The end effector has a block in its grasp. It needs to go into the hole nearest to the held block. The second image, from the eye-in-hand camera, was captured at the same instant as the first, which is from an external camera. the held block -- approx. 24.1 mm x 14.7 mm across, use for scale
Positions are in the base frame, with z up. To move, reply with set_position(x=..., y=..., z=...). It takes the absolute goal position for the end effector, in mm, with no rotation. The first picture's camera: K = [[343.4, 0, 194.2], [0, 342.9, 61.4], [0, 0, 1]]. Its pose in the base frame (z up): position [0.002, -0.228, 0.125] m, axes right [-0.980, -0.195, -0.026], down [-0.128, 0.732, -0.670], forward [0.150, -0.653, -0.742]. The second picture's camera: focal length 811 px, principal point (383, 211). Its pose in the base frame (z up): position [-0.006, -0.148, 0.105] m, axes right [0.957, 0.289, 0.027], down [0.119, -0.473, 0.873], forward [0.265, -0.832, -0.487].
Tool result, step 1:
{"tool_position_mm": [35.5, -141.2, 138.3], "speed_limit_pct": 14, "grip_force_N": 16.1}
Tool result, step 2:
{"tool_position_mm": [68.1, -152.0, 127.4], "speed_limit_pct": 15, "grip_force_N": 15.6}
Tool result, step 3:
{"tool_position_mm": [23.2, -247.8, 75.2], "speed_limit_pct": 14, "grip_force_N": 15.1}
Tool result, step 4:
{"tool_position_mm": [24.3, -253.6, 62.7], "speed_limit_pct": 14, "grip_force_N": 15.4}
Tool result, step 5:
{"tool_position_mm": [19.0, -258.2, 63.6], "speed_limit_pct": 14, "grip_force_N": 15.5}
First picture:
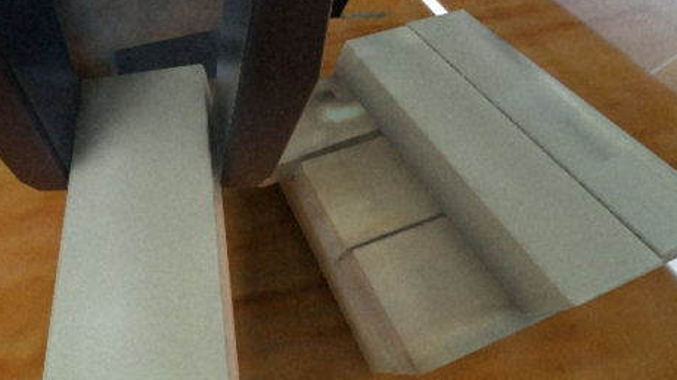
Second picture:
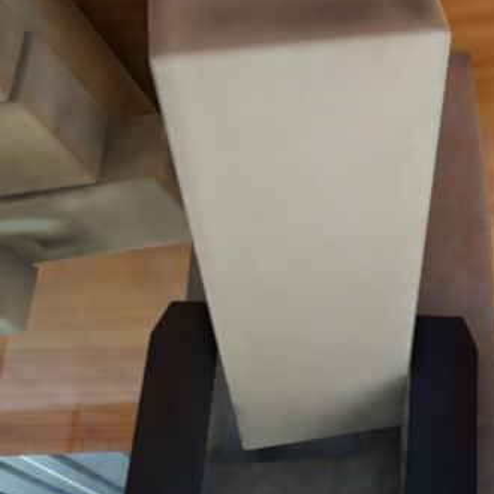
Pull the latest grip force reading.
15.5 N
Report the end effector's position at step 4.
[24.3, -253.6, 62.7]
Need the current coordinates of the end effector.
[19.0, -258.2, 63.6]
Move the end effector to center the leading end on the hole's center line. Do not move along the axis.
set_position(x=14.0, y=-260.7, z=64.4)
